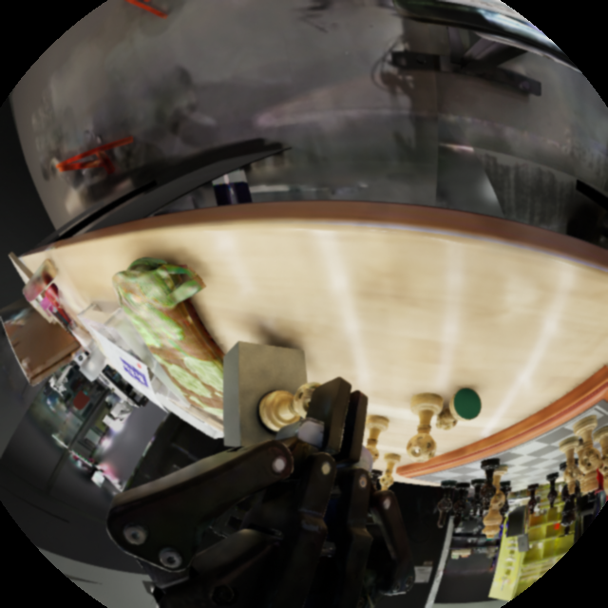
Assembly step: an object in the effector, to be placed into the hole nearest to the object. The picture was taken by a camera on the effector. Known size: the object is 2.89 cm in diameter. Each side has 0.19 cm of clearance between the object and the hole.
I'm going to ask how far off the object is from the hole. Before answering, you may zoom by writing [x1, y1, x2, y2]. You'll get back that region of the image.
[230, 360, 340, 470]
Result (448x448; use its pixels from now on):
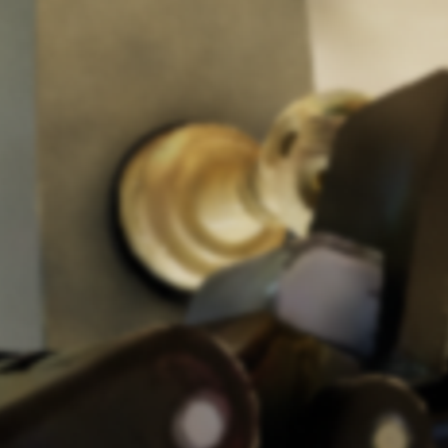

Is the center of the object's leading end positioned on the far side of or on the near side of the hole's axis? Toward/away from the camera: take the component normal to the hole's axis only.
Near side
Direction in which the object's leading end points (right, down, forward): [-0.56, 0.47, 0.68]
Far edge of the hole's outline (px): [276, 199]

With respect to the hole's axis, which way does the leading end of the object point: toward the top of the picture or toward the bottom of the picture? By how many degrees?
1° down

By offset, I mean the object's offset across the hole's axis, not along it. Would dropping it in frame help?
Yes
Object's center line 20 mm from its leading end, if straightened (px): [254, 194]
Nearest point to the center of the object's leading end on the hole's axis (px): [206, 216]
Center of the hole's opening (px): [200, 218]

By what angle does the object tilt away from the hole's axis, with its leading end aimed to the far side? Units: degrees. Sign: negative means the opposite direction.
-1

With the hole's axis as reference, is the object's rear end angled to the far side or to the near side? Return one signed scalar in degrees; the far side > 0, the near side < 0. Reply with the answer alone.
1
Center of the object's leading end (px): [196, 209]
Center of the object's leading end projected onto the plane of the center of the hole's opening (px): [189, 210]
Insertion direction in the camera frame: [-0.54, 0.46, 0.70]
